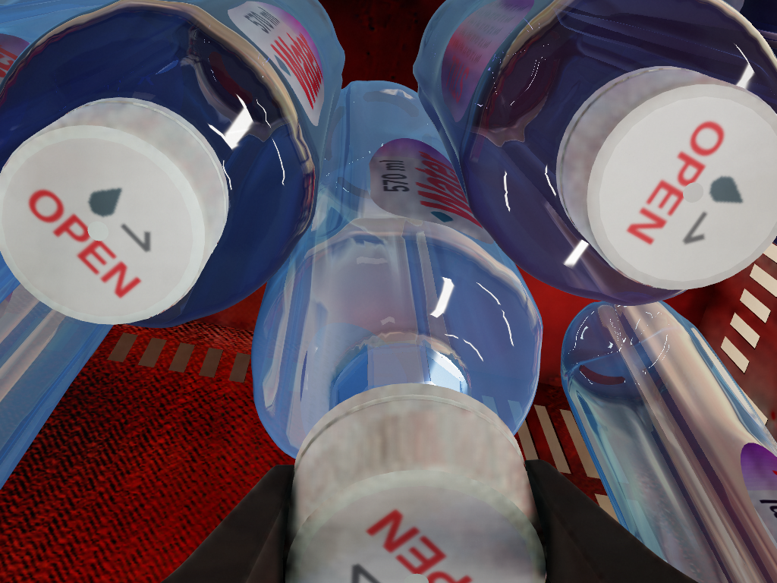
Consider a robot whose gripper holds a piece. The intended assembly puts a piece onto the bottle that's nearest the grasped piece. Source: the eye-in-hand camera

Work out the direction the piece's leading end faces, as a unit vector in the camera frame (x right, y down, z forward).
[-0.02, -0.38, 0.92]
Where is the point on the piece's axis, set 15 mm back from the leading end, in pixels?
[414, 557]
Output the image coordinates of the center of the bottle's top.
[403, 447]
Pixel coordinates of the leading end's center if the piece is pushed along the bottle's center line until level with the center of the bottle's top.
[401, 398]
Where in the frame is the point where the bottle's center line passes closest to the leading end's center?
[411, 540]
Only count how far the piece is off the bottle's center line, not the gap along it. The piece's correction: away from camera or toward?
Away from the camera.
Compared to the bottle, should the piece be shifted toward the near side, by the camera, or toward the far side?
Toward the far side, 9.6 mm.
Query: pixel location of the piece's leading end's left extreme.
[293, 493]
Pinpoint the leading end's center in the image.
[409, 484]
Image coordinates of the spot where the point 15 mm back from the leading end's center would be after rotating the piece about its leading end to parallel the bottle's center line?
[415, 557]
